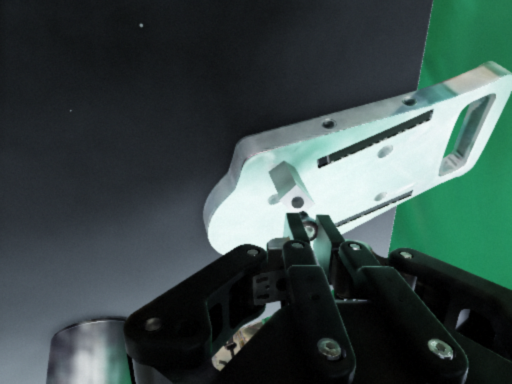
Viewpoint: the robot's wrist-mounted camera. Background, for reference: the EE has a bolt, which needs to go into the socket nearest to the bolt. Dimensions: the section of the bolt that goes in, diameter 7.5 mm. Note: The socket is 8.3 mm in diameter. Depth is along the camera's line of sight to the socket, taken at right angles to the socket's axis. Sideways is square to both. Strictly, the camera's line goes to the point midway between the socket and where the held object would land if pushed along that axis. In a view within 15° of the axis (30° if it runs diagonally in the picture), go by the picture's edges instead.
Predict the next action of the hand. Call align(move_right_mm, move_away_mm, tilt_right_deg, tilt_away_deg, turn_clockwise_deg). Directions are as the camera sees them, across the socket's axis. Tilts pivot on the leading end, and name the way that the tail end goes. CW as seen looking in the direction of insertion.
align(0.5, -4.7, 0, 1, 0)
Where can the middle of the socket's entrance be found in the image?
[297, 202]
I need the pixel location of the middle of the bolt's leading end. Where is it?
[302, 216]
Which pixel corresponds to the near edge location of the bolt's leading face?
[300, 211]
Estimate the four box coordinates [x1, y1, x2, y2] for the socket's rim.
[291, 196, 304, 208]
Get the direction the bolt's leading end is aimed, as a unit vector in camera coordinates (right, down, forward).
[0.02, -0.25, 0.97]
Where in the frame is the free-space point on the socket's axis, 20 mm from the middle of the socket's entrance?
[301, 212]
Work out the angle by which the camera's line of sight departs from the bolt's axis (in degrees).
21 degrees
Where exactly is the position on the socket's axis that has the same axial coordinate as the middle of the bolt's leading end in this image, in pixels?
[300, 209]
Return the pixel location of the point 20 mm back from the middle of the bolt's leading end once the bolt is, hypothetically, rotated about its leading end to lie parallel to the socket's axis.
[307, 229]
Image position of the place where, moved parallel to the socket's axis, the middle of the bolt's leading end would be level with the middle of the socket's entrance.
[299, 209]
